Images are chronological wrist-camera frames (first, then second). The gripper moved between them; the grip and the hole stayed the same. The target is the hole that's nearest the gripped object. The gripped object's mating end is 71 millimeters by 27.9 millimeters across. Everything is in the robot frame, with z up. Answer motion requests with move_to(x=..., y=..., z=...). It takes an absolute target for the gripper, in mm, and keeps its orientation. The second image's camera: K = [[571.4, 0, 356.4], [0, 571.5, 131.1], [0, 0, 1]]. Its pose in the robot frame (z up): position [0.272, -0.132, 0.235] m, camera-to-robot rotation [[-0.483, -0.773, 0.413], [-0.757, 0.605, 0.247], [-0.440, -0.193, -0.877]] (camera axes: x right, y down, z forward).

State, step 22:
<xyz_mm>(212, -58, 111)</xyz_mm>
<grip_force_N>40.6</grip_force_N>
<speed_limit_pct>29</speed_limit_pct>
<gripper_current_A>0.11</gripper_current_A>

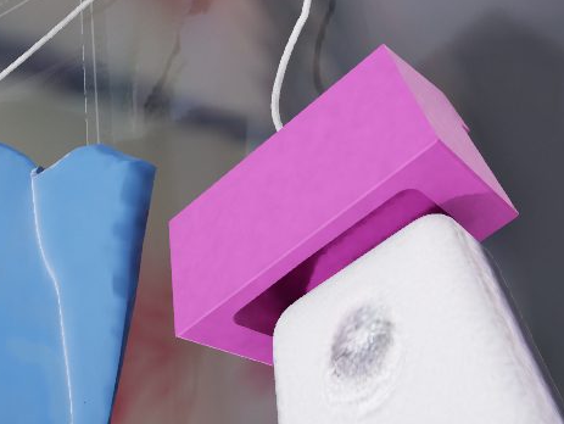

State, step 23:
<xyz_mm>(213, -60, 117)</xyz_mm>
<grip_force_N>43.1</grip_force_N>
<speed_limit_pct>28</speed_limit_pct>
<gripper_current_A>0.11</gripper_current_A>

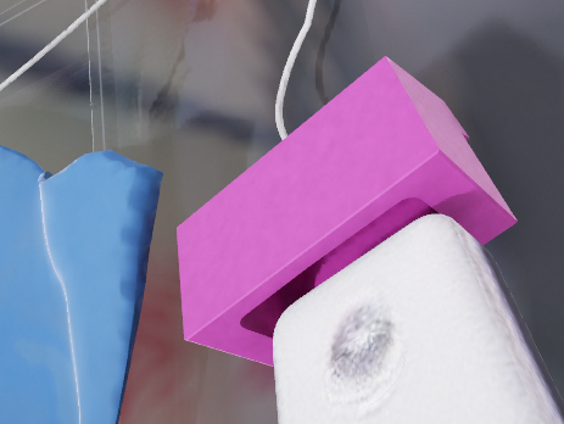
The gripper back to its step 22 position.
move_to(x=212, y=-58, z=111)
